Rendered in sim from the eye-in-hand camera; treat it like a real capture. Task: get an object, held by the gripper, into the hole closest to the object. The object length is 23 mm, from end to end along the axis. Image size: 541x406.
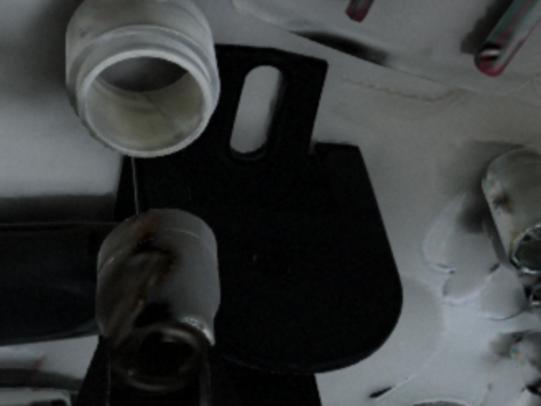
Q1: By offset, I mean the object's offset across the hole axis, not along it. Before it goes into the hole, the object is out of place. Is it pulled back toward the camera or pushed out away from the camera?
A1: Pushed out
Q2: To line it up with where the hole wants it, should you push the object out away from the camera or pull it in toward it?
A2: Pull in
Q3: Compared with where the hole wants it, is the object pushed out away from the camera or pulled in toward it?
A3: Pushed out
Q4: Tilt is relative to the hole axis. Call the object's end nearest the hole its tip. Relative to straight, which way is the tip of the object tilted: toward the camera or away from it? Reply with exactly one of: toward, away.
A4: away
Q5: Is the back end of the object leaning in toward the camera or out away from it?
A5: toward
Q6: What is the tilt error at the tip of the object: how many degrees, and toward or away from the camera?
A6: 2° away from the camera
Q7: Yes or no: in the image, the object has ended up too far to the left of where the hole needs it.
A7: Yes
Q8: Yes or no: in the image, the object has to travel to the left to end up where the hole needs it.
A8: No
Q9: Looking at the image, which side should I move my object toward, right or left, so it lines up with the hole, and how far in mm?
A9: Right, 1 mm
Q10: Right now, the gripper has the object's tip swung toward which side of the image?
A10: Right
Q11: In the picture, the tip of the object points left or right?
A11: right
